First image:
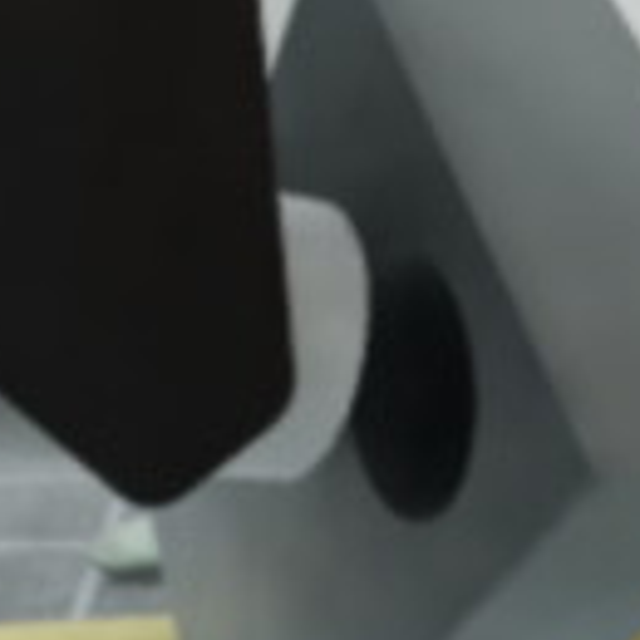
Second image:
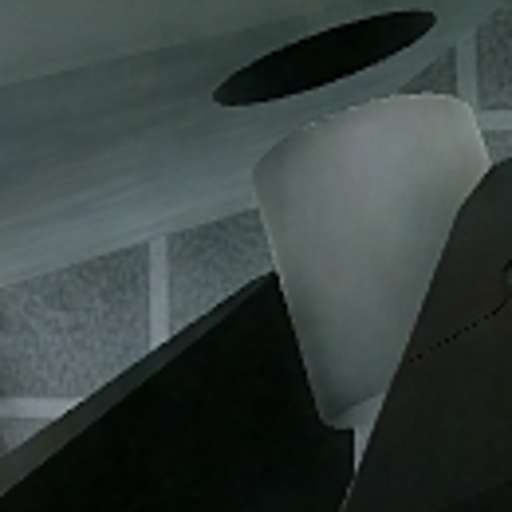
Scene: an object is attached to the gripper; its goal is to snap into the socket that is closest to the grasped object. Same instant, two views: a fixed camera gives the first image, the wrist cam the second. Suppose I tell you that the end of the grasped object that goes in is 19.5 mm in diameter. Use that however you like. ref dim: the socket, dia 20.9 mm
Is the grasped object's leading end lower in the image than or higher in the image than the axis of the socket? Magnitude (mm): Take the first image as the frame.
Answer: Higher, 4 mm

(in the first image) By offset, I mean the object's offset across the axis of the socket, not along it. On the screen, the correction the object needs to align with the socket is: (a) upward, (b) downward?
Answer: (b) downward
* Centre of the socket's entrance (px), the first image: (402, 384)

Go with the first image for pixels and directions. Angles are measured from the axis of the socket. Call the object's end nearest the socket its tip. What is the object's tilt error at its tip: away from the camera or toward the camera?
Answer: The tip is off by 3° away from the camera.

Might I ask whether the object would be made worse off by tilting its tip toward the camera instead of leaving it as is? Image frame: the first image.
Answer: No
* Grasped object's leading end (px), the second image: (362, 145)
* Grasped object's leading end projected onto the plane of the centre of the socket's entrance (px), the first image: (415, 333)
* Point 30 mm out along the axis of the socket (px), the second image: (447, 386)
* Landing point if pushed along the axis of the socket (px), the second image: (325, 47)
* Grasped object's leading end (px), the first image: (301, 340)
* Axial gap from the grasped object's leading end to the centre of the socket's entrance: 9 mm
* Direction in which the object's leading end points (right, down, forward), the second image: [-0.31, -0.88, 0.37]
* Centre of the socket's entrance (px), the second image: (326, 59)

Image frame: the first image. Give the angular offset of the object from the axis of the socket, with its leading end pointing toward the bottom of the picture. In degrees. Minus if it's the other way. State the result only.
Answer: 10

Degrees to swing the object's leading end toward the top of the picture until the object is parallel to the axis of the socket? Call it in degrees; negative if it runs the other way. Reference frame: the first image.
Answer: 10

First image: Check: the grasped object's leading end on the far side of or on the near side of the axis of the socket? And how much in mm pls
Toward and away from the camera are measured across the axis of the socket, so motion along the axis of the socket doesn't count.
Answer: Near side, 3 mm

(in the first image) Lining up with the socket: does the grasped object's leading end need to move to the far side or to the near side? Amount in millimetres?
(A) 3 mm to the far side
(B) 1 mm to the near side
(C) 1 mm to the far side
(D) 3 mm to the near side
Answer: A
